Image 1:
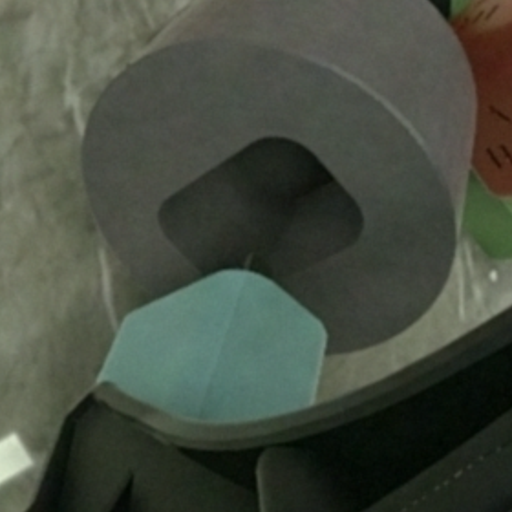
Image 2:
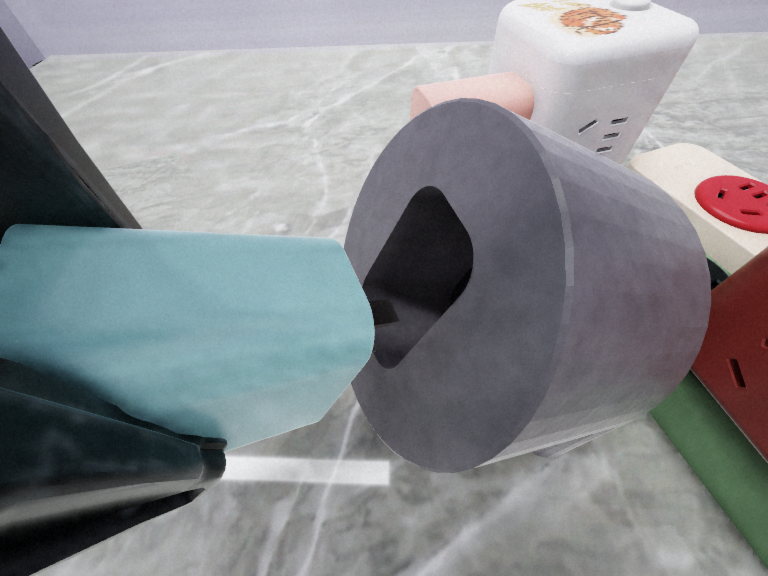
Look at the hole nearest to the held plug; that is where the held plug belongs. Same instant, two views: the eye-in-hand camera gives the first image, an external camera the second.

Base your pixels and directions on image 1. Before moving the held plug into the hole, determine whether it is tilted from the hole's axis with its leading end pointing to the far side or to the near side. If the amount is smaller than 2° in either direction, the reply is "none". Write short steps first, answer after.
Leading end at (240,269)
30 mm back along its center line: (201,389)
If it were straight, that would be at (185,375)
The difference has a component of 6.6 px to the far side
At about 2.92 px/mm, that's 6.6 / 2.92 = 2.3 mm
Its back end leans asin(2.3 / 30) = 4° that way, so its leading end points to the near side
Answer: Near side
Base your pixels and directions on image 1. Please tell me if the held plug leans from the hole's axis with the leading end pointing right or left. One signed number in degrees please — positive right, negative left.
-7
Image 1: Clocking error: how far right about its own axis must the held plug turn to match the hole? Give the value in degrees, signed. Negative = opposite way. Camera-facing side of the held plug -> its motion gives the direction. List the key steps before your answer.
Across its leading end, its midline runs from (230,261) to (250,278)
Matched to the hole, that would run from (230,261) to (251,278)
So it's rolled about 1° right
Answer: -1
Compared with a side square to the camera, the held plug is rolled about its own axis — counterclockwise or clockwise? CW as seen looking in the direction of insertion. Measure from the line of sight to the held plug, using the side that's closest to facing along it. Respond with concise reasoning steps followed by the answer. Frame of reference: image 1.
Across its leading end, its midline runs from (230,261) to (250,278)
Square to the camera, that would run from (226,265) to (254,274)
So it's rolled about 33° clockwise
Answer: Clockwise
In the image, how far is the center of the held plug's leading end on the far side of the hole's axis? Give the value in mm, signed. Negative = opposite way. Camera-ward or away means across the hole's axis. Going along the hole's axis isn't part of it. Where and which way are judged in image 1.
11.0
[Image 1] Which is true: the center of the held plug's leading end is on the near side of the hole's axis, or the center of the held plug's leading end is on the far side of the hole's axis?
Far side
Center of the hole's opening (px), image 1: (255,222)
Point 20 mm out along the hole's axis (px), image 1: (220,288)
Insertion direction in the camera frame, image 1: [0.34, -0.54, 0.77]
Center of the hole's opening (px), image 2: (403,283)
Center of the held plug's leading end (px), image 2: (383,326)
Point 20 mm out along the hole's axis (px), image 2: (324,276)
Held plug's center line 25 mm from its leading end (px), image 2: (280,342)
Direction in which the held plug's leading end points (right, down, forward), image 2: [0.82, -0.06, 0.57]
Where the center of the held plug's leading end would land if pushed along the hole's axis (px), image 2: (395,326)
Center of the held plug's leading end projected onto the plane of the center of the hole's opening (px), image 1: (245,259)
